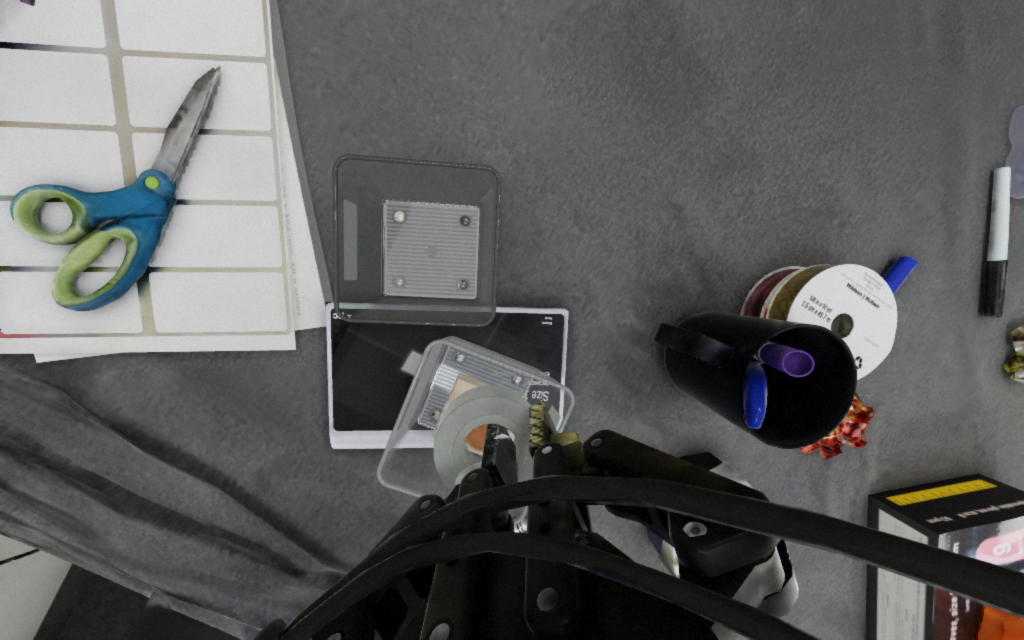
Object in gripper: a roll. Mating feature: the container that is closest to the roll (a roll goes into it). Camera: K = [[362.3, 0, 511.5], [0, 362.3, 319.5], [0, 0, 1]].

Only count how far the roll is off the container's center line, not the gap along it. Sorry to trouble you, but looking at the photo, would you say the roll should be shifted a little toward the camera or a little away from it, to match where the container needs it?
away
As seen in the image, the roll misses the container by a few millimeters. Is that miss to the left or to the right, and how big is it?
To the right, 7 mm
